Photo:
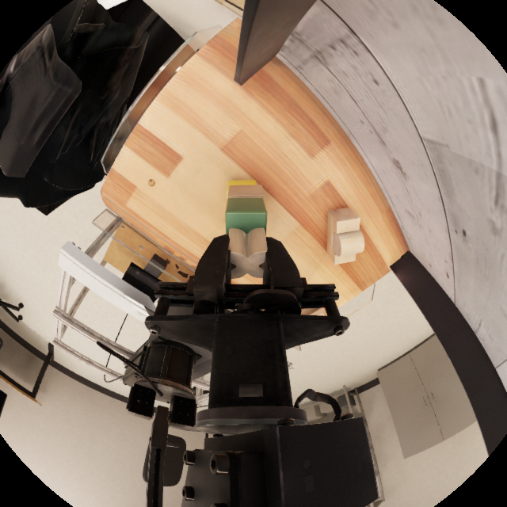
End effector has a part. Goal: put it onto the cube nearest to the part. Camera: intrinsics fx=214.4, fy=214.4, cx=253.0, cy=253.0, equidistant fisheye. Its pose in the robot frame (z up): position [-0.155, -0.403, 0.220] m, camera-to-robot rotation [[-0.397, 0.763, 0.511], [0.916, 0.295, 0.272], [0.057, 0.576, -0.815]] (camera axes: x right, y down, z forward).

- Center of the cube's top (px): (246, 230)
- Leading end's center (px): (246, 241)
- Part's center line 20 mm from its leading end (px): (247, 261)
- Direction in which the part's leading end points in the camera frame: [-0.04, -0.68, 0.73]
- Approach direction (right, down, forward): [-0.06, -0.58, 0.82]
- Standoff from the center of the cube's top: 2.5 mm
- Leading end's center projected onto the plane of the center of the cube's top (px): (246, 239)
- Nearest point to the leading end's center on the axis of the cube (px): (246, 232)
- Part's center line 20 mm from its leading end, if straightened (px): (247, 258)

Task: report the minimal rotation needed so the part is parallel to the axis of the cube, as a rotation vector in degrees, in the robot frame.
[2, -8, 0]

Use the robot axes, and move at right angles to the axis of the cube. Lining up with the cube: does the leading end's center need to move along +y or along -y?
-y

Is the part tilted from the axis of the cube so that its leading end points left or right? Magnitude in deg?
Right, 1 degree

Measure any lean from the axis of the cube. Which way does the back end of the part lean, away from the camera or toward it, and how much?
Away from the camera, 8 degrees.

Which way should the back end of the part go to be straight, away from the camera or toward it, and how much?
Toward the camera, 8 degrees.

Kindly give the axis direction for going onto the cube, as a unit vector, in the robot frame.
[0.00, 0.00, -1.00]

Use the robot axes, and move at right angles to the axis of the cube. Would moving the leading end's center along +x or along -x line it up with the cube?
-x

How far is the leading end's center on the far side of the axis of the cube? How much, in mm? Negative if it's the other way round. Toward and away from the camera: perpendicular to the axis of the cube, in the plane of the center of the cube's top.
7.2

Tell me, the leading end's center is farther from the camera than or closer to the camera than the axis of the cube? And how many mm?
Farther, 7.2 mm
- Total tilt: 8 degrees
